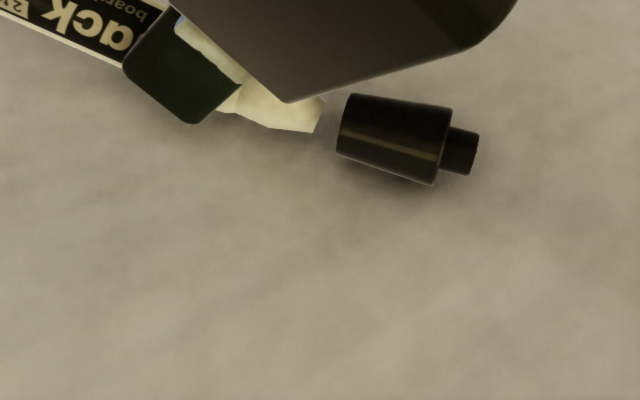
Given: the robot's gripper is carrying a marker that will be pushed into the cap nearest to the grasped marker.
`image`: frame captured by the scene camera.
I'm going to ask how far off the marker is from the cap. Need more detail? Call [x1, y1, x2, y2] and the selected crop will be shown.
[220, 30, 390, 200]
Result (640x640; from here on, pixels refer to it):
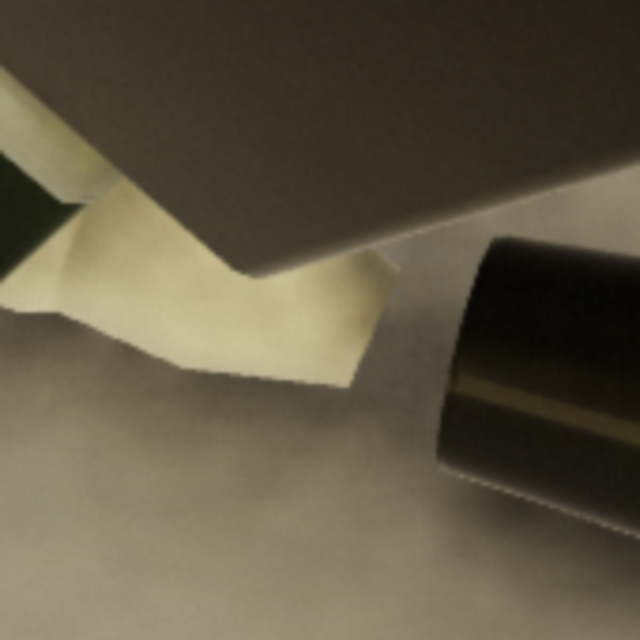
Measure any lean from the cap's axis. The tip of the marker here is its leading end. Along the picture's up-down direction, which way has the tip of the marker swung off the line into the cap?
Downward
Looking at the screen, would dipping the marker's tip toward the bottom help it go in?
No
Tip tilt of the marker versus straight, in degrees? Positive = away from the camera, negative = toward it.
+9°
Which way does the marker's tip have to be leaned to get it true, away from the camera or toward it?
Toward
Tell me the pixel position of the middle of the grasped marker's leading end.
(374, 328)
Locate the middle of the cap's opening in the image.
(474, 353)
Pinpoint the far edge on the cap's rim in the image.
(487, 356)
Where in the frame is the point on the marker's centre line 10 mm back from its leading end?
(229, 262)
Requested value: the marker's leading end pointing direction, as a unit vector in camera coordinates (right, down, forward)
[0.91, 0.41, 0.05]
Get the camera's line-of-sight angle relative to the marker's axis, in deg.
90
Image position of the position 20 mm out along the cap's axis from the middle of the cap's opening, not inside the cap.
(166, 277)
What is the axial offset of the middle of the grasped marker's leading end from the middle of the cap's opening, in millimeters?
7
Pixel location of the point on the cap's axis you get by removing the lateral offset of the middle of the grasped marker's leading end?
(368, 326)
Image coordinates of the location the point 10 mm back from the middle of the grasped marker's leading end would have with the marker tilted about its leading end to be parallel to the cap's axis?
(222, 291)
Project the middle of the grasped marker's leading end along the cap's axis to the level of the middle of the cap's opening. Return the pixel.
(478, 354)
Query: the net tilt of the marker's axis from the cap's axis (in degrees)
14
